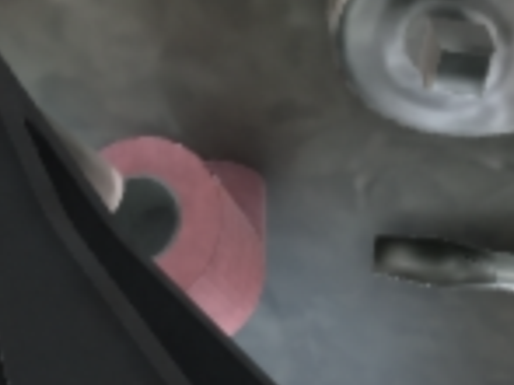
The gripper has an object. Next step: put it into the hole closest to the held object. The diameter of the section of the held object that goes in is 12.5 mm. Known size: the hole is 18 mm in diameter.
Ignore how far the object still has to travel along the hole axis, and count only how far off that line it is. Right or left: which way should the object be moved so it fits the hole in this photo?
right

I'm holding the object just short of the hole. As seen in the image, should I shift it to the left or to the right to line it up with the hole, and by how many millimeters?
To the right, 3.6 mm

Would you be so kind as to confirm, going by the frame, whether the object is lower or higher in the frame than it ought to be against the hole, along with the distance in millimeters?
Higher, 1.7 mm

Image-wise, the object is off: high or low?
High
